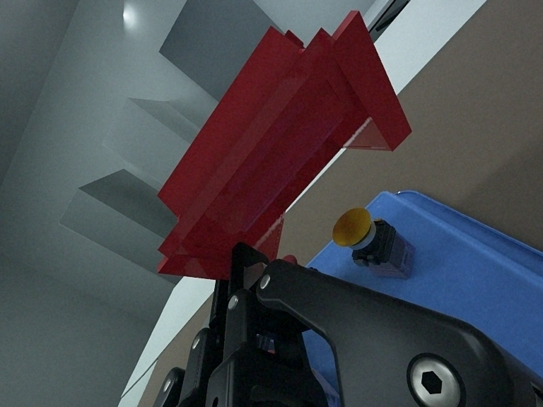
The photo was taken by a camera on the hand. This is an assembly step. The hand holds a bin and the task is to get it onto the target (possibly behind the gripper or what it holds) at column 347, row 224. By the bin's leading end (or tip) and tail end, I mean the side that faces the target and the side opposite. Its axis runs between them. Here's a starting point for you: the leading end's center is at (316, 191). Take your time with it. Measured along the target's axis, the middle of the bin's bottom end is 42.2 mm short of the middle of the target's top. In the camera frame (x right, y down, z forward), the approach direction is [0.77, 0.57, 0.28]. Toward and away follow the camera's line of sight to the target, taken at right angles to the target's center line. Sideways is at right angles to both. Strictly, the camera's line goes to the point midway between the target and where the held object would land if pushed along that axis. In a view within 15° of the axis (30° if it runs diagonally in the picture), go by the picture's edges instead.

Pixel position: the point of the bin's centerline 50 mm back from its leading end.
(270, 152)
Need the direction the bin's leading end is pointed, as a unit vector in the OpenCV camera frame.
[0.77, 0.64, 0.07]
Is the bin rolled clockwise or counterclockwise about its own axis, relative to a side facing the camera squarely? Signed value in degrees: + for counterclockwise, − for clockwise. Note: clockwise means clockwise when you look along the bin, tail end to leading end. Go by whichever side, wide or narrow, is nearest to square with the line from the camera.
-6
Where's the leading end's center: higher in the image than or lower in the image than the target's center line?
higher
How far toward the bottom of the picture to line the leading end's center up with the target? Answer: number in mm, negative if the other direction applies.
4.9
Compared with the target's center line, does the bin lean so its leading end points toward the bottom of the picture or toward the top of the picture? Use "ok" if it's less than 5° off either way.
ok
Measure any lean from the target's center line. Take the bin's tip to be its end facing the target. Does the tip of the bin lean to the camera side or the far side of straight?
It leans to the camera side, by 12°.
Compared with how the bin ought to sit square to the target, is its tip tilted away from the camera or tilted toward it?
Toward it
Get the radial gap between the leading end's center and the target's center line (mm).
4.9 mm
